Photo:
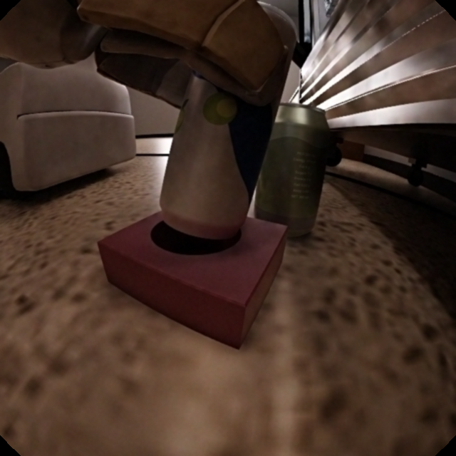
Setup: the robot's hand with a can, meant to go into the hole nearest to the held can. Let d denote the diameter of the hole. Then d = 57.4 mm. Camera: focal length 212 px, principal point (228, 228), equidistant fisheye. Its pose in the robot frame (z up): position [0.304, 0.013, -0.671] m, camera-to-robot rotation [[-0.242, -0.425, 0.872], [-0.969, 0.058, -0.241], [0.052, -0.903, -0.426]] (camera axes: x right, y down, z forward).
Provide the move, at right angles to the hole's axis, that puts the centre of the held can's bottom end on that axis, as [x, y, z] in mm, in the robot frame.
[1.1, 2.1, 0.0]

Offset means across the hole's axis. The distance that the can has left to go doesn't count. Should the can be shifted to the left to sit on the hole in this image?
Yes

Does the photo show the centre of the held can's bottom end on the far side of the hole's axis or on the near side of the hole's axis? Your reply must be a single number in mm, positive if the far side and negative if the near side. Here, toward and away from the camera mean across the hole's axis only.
-0.9

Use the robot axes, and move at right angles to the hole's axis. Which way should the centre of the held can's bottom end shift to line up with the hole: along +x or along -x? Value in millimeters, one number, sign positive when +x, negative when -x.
1.1

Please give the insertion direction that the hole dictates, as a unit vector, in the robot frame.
[0.00, 0.00, -1.00]

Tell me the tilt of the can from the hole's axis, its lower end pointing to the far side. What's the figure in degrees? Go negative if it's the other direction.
-4

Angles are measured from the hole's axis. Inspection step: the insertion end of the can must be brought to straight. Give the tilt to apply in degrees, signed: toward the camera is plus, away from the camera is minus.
-4°

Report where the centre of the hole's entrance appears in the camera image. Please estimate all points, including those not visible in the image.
(196, 230)

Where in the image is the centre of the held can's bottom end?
(199, 223)

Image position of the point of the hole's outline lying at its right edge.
(240, 229)

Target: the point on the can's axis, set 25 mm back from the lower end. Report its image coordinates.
(209, 183)

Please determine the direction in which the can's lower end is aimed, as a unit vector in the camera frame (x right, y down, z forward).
[-0.26, 0.91, 0.31]

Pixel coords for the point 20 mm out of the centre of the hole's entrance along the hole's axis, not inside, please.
(195, 200)

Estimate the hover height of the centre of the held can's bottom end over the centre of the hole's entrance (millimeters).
5.4

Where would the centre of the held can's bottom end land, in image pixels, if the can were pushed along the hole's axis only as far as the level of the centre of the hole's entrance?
(199, 231)

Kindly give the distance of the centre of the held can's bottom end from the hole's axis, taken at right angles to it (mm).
2.4
